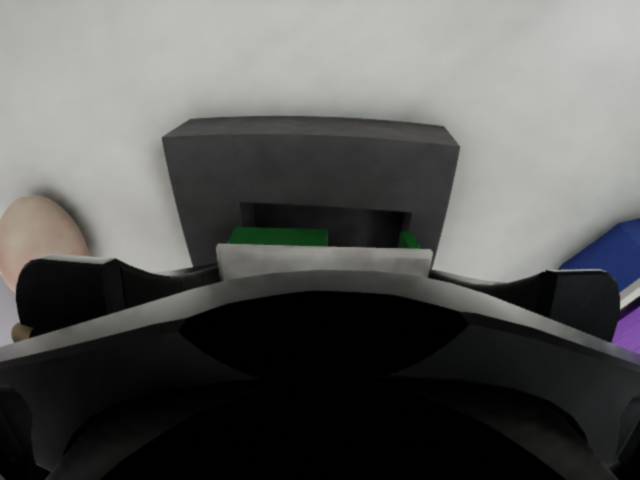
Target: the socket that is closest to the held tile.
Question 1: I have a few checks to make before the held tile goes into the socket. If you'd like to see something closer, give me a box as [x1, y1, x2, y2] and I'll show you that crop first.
[140, 90, 480, 430]
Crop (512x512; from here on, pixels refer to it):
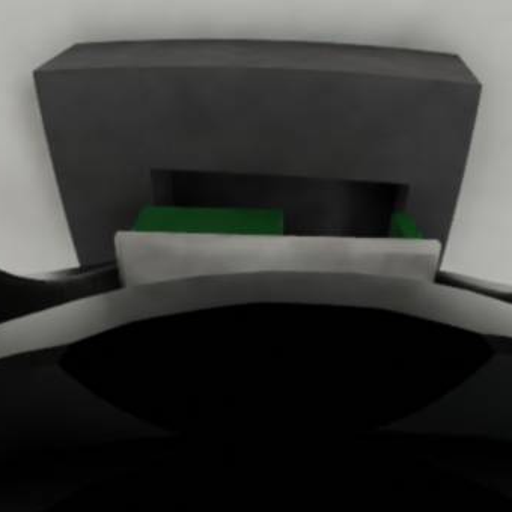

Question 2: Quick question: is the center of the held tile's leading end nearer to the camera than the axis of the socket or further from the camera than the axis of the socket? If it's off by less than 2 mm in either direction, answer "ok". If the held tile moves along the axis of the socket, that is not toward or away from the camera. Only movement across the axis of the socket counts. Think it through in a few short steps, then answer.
Leading end at (273, 299), socket at (276, 258)
Gap along the axis ≈ 10.7 mm
Pushed straight in, it lands at (278, 270)
Its miss has a component of 11.3 px further from the camera
Scale that way ≈ 3.04 px/mm
Offset = 11.3 / 3.04 = 3.7 mm
Answer: further

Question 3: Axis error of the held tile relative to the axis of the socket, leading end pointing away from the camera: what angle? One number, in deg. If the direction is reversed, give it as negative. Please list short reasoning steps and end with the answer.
Leading end at (273, 299)
10 mm back along its center line: (274, 325)
If it were straight, that would be at (268, 330)
The difference has a component of 5.7 px nearer to the camera
At about 3.03 px/mm, that's 5.7 / 3.03 = 1.9 mm
Its rear end leans asin(1.9 / 10) = 11° that way, so its leading end points further from the camera
Answer: 11

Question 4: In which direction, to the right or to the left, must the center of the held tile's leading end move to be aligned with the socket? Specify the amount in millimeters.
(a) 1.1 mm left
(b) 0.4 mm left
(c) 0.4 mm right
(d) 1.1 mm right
a

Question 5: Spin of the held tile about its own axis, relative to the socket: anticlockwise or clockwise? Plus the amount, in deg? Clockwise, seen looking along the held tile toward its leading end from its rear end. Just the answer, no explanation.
clockwise, 1 degree

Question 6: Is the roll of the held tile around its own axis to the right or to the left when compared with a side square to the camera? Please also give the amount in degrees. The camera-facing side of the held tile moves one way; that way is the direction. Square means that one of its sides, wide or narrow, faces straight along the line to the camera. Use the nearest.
right, 2 degrees

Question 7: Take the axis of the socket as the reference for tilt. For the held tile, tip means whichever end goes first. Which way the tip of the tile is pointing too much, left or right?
It points too much to the left.

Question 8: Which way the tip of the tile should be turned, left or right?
It should be turned to the right.
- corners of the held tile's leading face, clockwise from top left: (144, 205), (408, 213), (379, 372), (161, 367)
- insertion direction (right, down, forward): [0.11, -0.58, 0.81]
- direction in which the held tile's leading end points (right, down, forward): [0.00, -0.43, 0.90]
